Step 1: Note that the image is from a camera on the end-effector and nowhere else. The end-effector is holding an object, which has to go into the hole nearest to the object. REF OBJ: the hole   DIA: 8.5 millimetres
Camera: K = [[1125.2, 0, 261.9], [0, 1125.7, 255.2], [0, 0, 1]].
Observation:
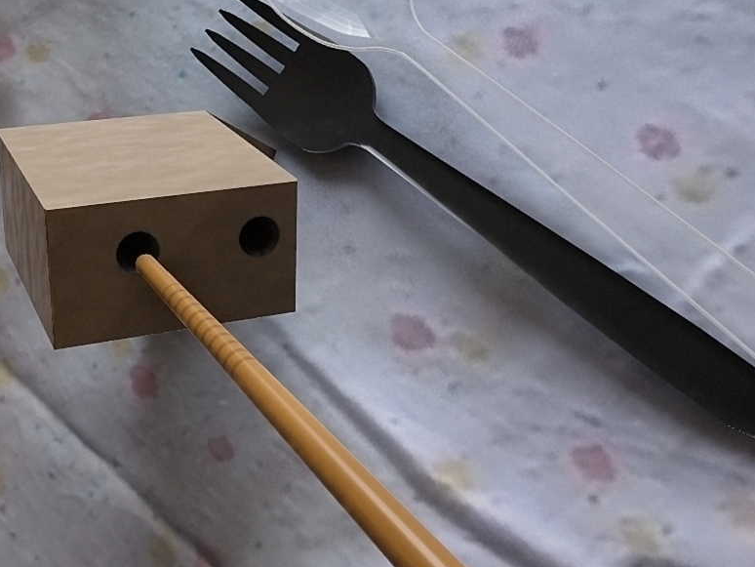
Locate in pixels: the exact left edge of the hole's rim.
[115, 255]

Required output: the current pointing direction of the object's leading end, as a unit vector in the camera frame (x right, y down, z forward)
[-0.46, -0.40, 0.80]

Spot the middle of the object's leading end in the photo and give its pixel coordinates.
[142, 260]

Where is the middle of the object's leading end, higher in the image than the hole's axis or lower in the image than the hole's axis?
higher

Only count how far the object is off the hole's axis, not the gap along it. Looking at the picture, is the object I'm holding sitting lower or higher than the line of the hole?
higher

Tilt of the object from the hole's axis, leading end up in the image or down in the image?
up

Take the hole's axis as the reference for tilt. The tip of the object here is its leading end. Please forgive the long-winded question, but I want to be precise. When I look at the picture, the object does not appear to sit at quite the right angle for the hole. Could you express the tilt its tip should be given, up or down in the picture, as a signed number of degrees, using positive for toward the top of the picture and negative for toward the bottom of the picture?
-4°

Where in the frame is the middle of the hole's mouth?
[137, 252]

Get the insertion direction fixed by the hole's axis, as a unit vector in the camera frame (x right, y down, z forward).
[-0.36, -0.35, 0.87]

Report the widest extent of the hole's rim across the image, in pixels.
45 px

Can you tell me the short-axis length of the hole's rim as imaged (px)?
40 px

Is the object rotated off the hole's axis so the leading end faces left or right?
left

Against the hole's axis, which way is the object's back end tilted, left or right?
right

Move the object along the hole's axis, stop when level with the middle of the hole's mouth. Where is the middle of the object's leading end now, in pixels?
[121, 234]
